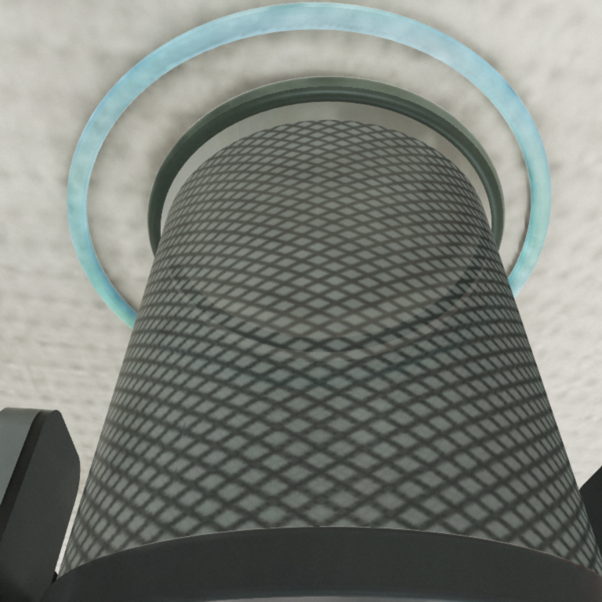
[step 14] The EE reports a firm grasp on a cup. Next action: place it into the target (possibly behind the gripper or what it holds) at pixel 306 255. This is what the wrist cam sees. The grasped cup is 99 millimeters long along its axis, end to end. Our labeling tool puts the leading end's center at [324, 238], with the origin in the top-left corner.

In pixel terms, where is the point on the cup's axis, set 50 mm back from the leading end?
[327, 399]
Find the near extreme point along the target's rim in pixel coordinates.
[301, 25]
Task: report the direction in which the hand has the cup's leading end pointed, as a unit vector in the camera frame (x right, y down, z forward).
[0.01, -0.73, 0.68]
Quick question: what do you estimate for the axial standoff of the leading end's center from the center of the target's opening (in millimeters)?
3.4 mm
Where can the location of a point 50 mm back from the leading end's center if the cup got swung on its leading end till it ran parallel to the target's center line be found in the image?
[328, 397]
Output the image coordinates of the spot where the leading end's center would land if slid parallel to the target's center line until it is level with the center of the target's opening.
[324, 230]
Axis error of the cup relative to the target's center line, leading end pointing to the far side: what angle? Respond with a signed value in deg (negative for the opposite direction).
-1.0
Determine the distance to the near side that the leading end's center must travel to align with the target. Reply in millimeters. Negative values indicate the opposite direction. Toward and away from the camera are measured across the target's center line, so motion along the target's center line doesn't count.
-8.8
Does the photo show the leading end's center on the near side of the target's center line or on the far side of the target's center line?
near side
